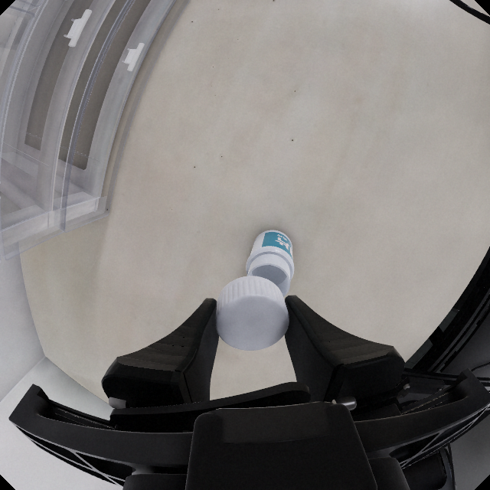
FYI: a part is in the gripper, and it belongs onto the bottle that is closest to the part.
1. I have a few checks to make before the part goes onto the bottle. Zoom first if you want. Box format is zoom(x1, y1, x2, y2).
zoom(190, 210, 320, 340)
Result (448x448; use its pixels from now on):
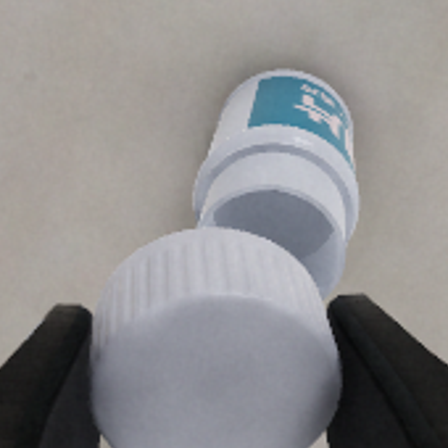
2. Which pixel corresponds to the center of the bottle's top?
(268, 254)
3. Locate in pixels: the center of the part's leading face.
(208, 327)
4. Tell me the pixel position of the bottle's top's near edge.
(282, 185)
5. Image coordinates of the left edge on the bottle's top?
(192, 240)
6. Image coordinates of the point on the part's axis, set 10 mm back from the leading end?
(212, 365)
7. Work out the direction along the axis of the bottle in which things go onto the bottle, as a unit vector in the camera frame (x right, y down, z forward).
[0.16, -0.34, 0.93]
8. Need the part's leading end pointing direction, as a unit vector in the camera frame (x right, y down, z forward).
[-0.05, -0.34, 0.94]
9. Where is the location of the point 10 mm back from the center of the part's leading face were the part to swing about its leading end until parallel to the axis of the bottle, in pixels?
(198, 365)
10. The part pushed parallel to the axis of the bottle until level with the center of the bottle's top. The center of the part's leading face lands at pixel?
(234, 218)
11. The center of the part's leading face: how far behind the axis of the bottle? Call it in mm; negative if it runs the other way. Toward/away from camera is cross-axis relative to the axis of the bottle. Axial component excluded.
-6.6
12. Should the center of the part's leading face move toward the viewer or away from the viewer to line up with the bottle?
away
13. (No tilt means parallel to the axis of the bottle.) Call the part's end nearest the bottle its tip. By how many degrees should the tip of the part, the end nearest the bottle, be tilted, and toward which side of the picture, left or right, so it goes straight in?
11° to the right
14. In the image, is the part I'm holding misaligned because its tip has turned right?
No
